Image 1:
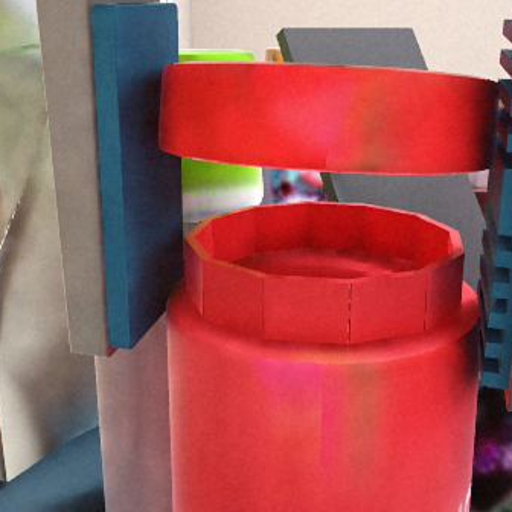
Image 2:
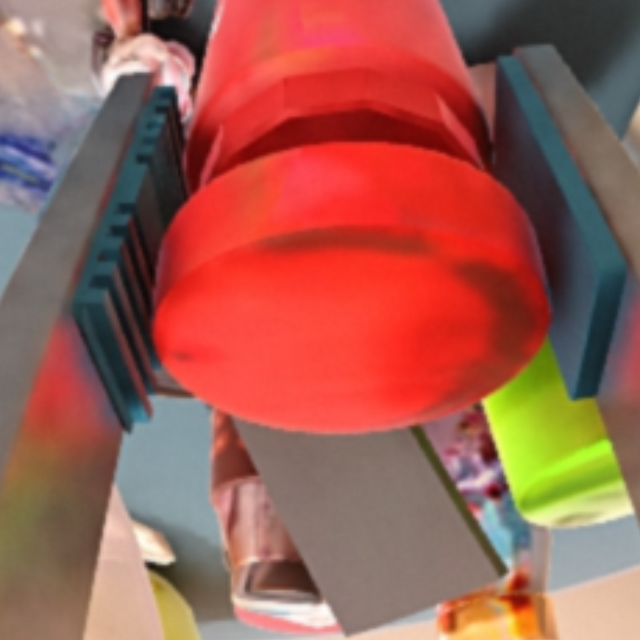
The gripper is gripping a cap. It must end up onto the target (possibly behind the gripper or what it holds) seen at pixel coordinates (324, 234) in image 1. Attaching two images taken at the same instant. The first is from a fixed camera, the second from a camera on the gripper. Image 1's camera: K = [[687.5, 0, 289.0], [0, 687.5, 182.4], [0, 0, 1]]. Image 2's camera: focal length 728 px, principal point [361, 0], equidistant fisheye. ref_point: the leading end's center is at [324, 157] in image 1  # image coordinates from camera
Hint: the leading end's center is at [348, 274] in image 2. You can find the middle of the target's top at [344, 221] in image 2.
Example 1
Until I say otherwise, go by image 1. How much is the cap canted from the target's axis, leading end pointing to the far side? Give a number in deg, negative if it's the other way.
-6.0
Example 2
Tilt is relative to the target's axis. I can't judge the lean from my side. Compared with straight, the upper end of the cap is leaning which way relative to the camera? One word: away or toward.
away
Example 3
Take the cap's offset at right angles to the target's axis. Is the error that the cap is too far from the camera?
No
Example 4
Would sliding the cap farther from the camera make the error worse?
No
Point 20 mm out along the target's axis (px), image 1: [326, 101]
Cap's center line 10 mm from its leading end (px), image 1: [328, 87]
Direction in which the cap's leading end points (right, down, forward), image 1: [-0.05, 0.99, 0.11]
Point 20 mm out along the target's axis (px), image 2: [355, 330]
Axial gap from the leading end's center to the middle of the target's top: 12.0 mm
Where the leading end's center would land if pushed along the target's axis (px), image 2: [343, 213]
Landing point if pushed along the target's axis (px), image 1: [323, 237]
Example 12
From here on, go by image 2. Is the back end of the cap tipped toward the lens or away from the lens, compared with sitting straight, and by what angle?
Away from the lens, 6.3°
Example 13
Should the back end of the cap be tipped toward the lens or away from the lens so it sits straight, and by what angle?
Toward the lens, 6.3°
